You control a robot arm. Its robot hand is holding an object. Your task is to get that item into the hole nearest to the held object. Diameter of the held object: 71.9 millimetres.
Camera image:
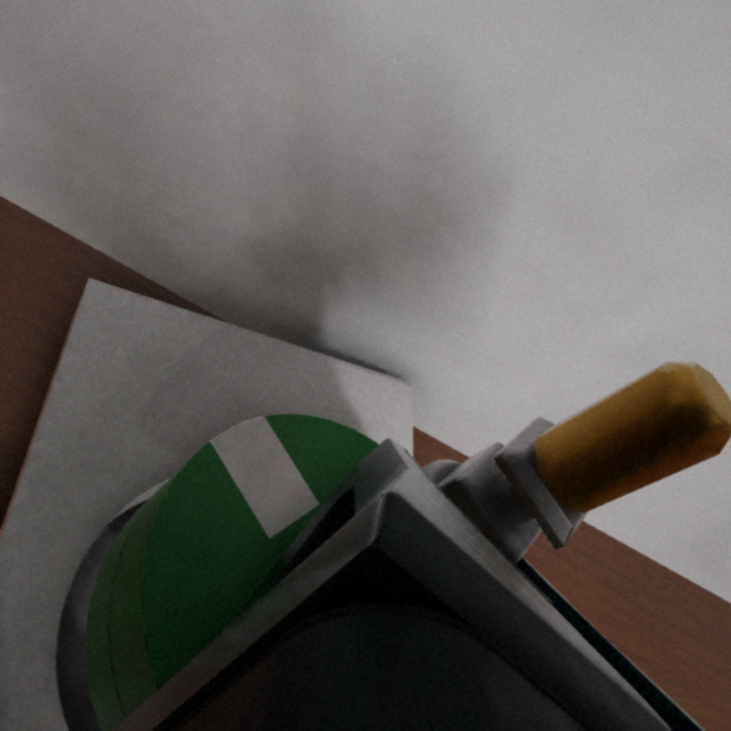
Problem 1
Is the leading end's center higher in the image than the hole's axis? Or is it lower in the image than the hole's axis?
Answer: lower
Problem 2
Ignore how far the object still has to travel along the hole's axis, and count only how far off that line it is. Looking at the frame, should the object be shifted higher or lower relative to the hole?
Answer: Higher
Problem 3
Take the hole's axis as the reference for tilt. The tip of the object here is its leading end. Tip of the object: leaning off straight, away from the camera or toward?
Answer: Toward
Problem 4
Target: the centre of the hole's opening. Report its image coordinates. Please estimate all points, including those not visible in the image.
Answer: (234, 621)
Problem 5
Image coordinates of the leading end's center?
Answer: (263, 620)
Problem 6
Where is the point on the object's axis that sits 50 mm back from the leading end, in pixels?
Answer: (408, 548)
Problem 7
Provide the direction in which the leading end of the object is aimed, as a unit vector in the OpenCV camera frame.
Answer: [-0.61, 0.52, 0.60]
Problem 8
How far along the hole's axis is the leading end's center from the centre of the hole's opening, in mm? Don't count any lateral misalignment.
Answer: 17.4 mm
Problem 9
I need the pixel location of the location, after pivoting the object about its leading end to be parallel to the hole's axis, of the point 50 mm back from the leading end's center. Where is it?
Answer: (391, 590)
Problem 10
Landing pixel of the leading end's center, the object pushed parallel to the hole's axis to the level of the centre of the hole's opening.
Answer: (233, 627)
